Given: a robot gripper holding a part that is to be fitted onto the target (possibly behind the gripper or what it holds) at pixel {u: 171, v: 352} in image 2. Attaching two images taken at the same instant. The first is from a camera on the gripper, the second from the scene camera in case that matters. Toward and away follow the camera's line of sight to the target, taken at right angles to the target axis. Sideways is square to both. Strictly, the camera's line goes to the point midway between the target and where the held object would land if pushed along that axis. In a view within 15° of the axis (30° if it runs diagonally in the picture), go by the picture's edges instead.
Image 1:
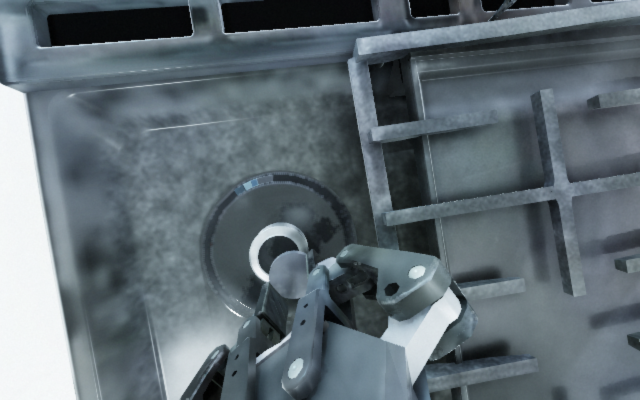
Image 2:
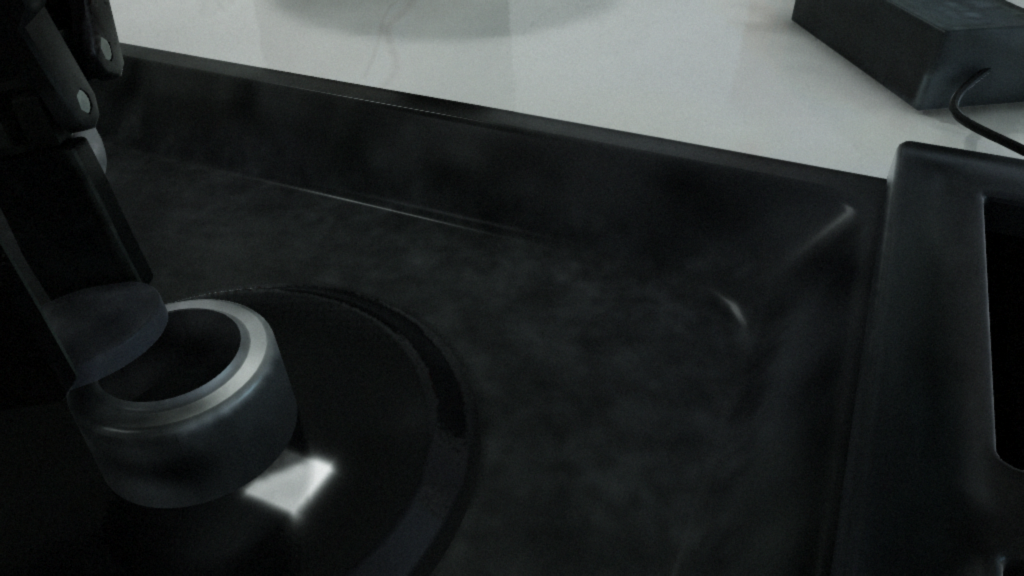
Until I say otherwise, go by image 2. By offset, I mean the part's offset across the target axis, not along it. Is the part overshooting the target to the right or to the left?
left

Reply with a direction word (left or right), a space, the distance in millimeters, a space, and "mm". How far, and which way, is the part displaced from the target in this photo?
left 14 mm

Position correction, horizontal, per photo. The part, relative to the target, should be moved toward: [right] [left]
Right

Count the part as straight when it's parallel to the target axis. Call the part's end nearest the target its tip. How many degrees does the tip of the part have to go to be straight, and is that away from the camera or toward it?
9°, away from the camera

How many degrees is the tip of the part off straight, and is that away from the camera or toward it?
9°, toward the camera

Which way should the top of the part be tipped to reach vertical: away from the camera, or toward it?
toward

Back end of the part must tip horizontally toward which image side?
Right

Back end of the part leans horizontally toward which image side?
Left

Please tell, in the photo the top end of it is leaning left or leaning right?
left
